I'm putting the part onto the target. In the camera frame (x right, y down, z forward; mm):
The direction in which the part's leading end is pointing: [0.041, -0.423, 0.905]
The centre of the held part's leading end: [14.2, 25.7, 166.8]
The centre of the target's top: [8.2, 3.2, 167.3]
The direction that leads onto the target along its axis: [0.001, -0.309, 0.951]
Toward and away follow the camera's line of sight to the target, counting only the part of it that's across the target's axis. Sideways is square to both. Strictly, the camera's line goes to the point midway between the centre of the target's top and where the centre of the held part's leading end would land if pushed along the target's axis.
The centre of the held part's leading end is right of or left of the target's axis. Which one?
Right
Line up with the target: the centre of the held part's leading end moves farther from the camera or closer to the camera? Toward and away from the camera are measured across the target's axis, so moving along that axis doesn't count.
Closer
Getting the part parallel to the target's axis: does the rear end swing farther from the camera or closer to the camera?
Closer
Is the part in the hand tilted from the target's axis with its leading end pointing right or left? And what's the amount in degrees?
Right, 3°
